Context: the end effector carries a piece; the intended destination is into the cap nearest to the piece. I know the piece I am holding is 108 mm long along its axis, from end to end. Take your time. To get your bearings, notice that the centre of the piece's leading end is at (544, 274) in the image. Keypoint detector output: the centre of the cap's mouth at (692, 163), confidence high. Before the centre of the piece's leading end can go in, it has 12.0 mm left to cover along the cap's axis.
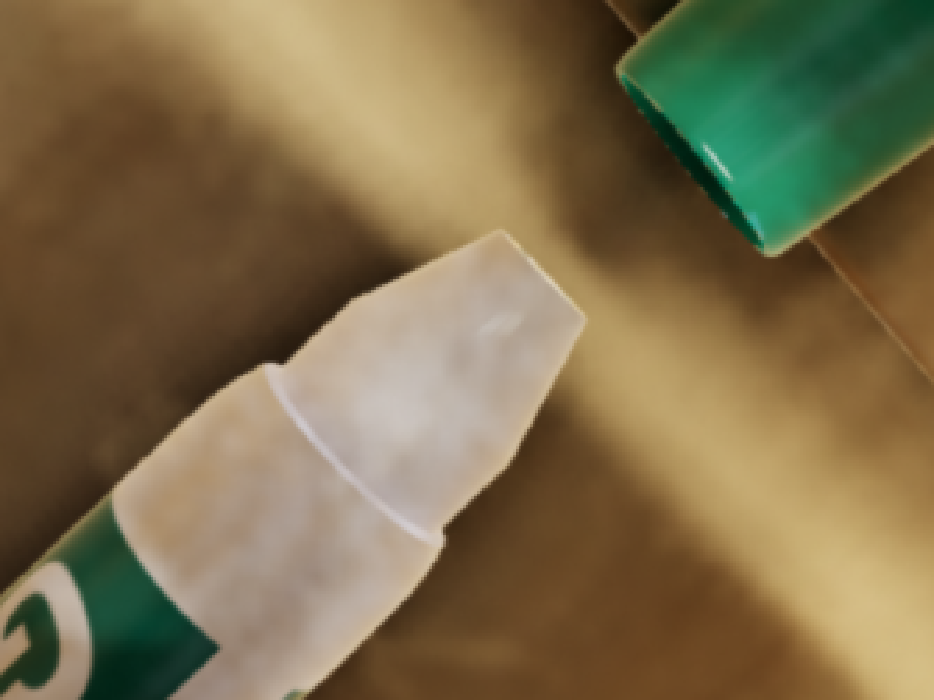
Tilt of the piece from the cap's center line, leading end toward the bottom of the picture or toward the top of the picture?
up
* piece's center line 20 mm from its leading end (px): (317, 491)
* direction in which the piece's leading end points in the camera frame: [0.72, -0.69, 0.00]
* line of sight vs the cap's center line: 85°
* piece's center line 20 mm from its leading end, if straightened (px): (301, 474)
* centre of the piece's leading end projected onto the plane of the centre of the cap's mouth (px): (688, 155)
